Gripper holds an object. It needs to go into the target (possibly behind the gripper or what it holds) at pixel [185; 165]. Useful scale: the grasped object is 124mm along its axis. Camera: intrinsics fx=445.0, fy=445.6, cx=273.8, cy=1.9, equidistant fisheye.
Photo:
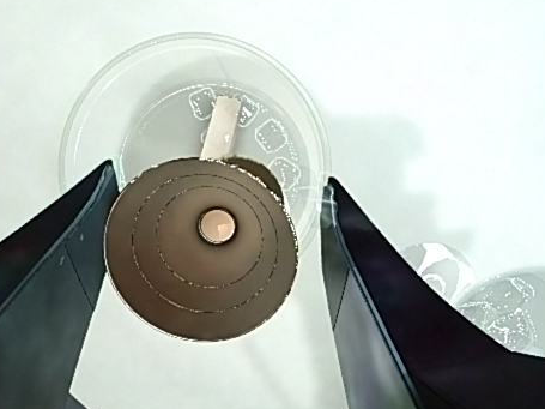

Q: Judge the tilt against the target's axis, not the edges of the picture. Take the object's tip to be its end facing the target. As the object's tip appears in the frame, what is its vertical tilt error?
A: Tip tilted up
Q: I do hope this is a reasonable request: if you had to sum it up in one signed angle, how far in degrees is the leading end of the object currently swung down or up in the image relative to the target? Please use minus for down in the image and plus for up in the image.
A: +4.4°
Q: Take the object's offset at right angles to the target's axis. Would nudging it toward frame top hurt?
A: No
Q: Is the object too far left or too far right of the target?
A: right
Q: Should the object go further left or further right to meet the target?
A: left
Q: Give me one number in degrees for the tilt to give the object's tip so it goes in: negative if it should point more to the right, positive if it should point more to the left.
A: -3.8°
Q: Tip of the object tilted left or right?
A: Left
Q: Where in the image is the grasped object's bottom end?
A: [231, 205]
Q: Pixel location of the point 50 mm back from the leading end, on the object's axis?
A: [223, 216]
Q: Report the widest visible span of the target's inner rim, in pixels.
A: 262 px
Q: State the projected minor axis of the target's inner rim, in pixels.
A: 258 px
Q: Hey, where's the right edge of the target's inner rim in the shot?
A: [324, 166]
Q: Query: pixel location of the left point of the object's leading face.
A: [178, 203]
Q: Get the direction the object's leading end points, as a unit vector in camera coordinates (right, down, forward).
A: [-0.04, 0.36, 0.93]
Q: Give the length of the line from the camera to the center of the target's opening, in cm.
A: 24.1 cm
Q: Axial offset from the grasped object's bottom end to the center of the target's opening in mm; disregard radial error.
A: Hard to tell from nearly end-on: roughly 0 to 25 mm. A side view would settle it.
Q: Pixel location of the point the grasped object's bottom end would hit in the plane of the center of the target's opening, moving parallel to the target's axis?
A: [233, 205]
